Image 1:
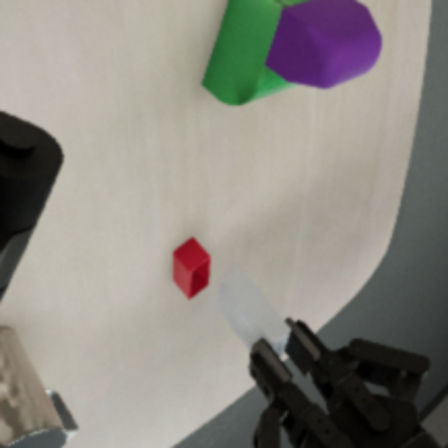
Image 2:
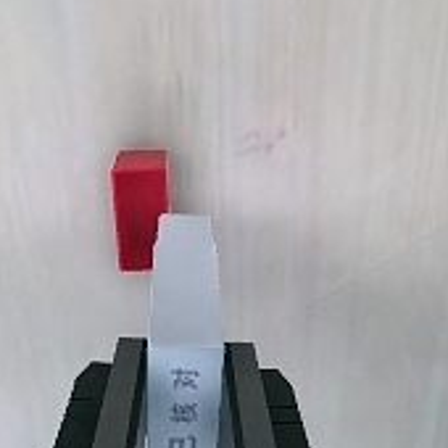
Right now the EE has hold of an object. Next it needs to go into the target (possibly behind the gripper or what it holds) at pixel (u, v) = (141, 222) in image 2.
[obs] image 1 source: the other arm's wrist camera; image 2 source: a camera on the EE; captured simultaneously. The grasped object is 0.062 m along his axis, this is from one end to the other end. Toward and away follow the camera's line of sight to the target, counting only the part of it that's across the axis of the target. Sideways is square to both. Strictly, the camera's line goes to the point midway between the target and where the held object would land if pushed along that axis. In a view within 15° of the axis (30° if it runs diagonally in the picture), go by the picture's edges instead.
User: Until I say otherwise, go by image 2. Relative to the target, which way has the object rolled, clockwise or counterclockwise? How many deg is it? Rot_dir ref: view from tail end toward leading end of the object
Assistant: 3 degrees clockwise
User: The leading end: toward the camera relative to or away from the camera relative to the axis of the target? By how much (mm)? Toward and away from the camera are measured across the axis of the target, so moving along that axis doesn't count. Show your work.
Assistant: Image 2: leading end at (183, 265), target at (141, 222)
Image 1: leading end at (227, 287), target at (199, 278)
Let g be the gap along the axis, d the offset away from image 2's camera, and s the offset to the right in image 2
s ≈ 14.0 mm
In image 2 it looks 11.5 mm out along the axis: 0.41 g + 0.91 d - 0.09 s = 11.5
In image 1 it looks 19.0 mm out along the axis: 0.91 g + 0.37 d + 0.18 s = 19.0
Solving: g = 15.2 mm, d = 7.2 mm
Answer: 7.2 mm away
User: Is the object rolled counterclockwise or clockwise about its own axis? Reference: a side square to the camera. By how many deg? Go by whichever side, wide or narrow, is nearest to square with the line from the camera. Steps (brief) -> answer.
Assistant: Across its leading end, its midline runs from (159, 265) to (207, 266)
Square to the camera, that would run from (159, 266) to (207, 265)
So it's rolled about 2° clockwise
Answer: 2 degrees clockwise
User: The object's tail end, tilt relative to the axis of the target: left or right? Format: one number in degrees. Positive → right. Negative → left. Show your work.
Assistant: Leading end at (183, 265)
50 mm back along its center line: (183, 375)
If it were straight, that would be at (185, 375)
The difference has a component of 2.3 px left
At about 4.53 px/mm, that's 2.3 / 4.53 = 0.5 mm
Its tail end leans asin(0.5 / 50) = 1° that way, so its leading end points right
Answer: -1
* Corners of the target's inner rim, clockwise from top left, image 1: (190, 271), (209, 257), (208, 285), (189, 299)
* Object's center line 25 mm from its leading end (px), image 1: (247, 312)
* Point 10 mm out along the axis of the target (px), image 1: (207, 288)
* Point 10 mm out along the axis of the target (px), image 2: (139, 234)
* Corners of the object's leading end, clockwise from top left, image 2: (159, 214), (209, 215), (204, 313), (158, 312)
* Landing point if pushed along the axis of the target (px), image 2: (182, 244)
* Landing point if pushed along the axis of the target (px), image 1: (214, 273)
